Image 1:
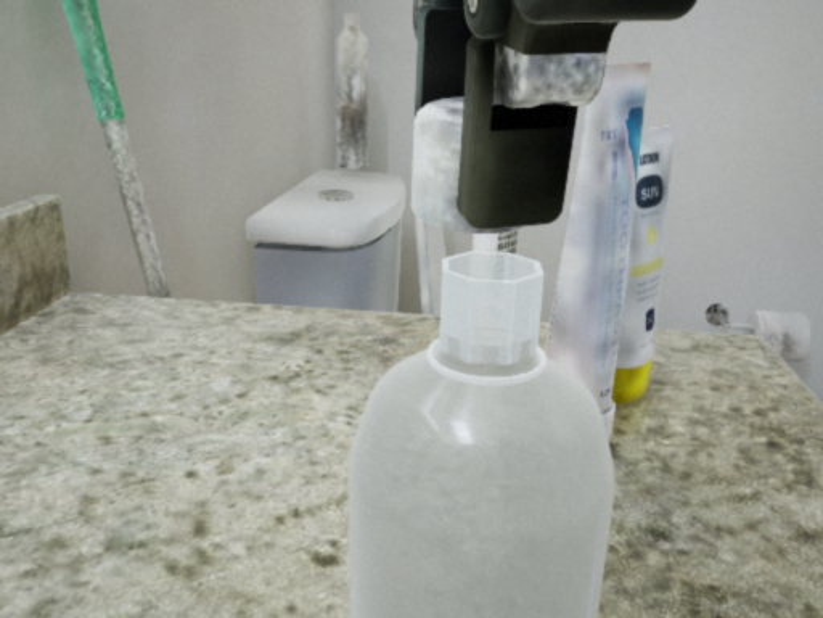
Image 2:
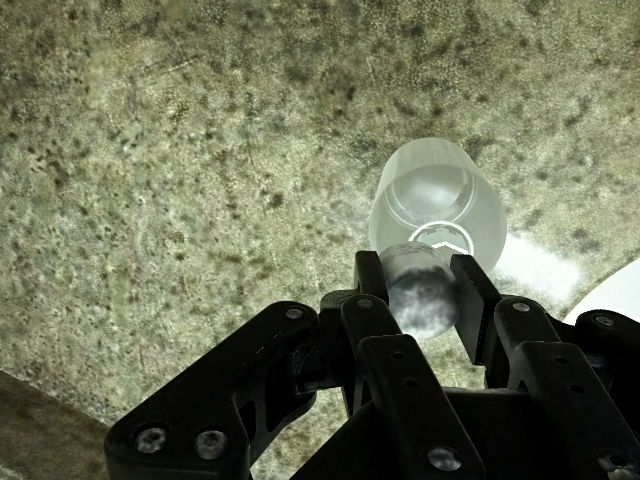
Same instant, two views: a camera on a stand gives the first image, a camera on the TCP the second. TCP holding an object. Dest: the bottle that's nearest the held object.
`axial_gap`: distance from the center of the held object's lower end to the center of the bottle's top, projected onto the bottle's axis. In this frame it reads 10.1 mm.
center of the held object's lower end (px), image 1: (473, 207)
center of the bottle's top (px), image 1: (491, 265)
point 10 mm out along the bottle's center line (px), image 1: (495, 220)
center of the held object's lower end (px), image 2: (409, 277)
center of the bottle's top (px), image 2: (442, 270)
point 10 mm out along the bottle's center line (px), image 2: (444, 280)
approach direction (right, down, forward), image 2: [0.18, -0.30, 0.94]
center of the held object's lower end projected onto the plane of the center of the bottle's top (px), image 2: (409, 267)
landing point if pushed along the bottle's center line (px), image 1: (470, 250)
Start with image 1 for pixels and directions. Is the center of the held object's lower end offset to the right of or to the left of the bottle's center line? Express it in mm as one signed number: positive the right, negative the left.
-4.9
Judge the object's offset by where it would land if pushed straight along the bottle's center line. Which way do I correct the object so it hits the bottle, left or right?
right
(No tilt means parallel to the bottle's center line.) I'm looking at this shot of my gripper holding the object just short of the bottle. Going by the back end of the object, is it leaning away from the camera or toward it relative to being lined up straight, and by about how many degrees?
Toward the camera, 10°
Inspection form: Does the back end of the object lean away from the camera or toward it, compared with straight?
The back end leans 10° toward the camera.
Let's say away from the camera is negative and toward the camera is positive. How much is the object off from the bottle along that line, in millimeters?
-11.5 mm
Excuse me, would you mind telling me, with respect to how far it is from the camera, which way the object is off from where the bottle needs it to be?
Too far from the camera
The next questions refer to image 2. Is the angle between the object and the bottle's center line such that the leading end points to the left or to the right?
left
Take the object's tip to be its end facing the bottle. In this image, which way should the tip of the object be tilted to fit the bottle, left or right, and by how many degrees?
Right, 9 degrees
